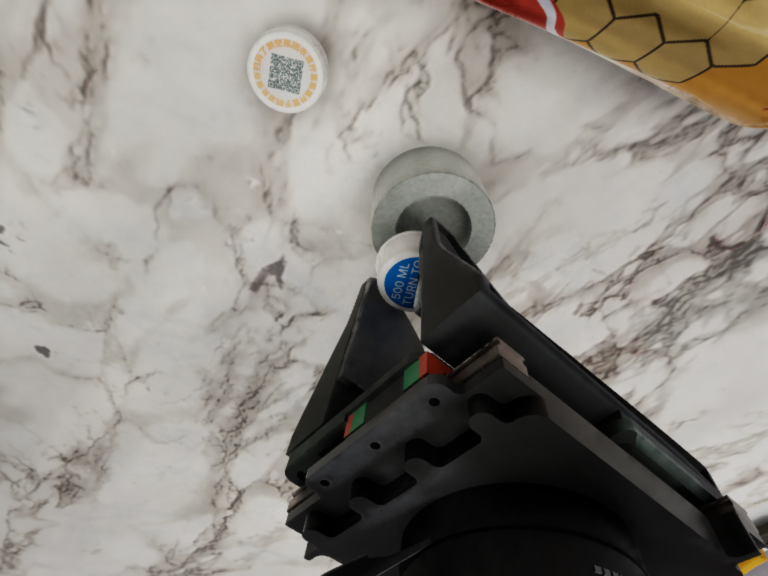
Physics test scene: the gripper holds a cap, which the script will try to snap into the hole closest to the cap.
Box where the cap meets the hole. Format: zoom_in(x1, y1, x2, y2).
zoom_in(360, 130, 570, 340)
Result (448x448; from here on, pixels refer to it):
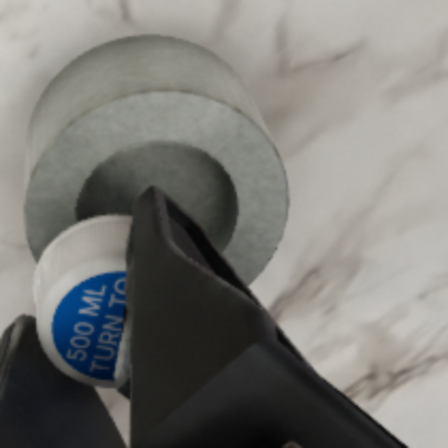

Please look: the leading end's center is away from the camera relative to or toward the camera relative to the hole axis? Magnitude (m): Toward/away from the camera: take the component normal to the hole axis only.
away, 0.0081 m

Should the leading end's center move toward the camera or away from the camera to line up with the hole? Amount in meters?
toward, 0.0081 m

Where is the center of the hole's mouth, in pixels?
(156, 216)

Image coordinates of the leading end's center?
(113, 284)

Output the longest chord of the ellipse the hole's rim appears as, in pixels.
165 px

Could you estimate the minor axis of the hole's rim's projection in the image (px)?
143 px

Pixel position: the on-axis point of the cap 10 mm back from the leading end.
(116, 313)

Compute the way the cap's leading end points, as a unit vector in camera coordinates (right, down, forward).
[-0.01, -0.58, 0.81]

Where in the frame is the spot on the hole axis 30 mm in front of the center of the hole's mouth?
(173, 298)

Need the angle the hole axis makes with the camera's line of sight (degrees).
29°

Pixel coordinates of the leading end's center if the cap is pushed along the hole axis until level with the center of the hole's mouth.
(110, 260)

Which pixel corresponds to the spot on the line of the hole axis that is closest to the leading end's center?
(161, 239)
